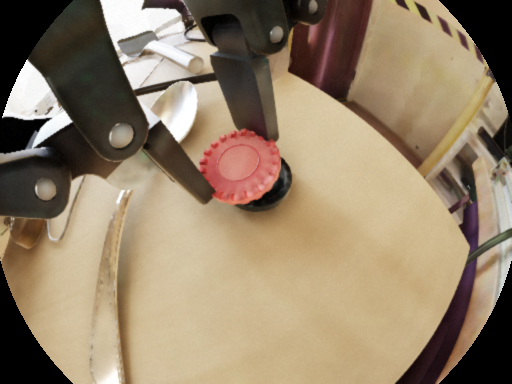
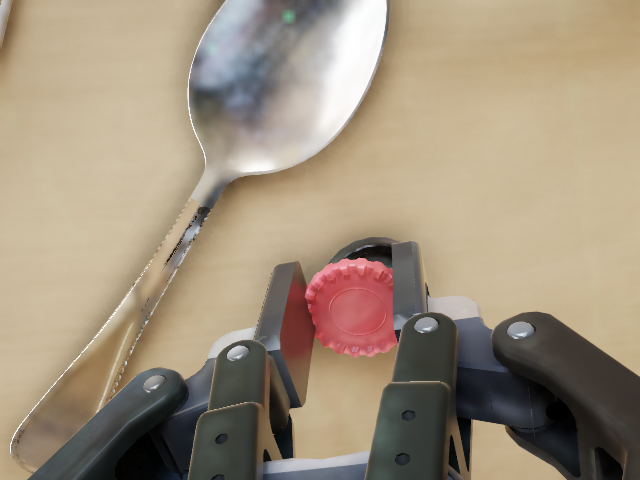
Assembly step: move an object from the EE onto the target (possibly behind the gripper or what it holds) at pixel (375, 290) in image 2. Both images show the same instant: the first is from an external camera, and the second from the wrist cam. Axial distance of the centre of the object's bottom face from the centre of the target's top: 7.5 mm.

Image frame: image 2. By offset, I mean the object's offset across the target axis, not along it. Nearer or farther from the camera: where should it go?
farther
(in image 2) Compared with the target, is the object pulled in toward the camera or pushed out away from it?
Pulled in
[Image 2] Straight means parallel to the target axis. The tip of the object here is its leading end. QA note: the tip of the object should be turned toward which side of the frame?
Left
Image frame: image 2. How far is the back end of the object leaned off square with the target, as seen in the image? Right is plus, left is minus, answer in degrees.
-13°
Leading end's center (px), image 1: (240, 167)
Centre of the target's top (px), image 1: (255, 173)
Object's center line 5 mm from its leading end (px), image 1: (236, 160)
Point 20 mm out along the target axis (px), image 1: (256, 139)
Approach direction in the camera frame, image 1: [0.00, 0.52, 0.85]
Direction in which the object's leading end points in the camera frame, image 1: [0.18, 0.41, 0.90]
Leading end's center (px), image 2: (358, 303)
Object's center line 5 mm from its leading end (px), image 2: (357, 313)
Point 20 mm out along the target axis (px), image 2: (389, 329)
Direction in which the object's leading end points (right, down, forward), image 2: [0.11, -0.48, 0.87]
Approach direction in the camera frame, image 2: [-0.12, -0.47, 0.88]
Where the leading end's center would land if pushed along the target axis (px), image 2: (354, 290)
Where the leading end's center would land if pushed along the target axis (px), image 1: (241, 178)
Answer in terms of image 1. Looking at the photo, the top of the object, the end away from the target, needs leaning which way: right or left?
right
